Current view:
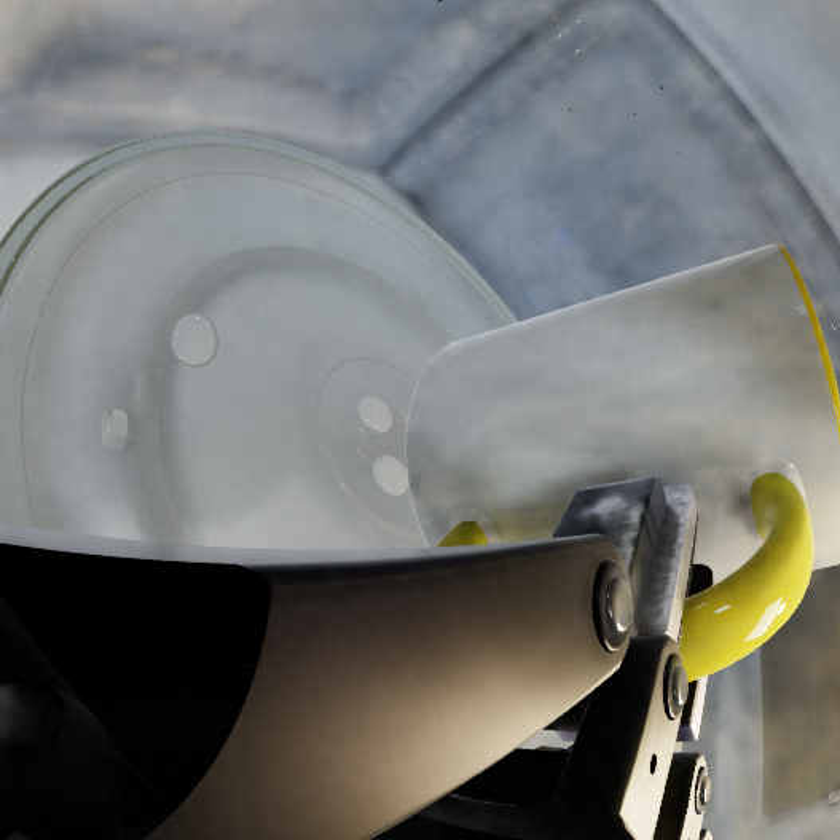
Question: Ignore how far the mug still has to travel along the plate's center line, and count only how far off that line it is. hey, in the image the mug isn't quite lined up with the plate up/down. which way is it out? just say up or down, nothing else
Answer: down

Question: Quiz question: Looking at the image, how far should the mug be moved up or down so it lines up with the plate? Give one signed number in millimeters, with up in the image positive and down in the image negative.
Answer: +22.1 mm

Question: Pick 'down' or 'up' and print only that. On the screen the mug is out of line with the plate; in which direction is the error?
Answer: down

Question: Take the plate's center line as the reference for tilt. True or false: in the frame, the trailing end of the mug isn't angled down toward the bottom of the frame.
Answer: False

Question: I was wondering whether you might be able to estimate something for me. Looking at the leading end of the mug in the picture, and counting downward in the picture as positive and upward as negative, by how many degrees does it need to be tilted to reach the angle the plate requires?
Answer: +17.6°

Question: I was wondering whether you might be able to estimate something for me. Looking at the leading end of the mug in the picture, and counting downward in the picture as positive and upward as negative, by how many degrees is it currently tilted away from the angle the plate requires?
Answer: -17.6°
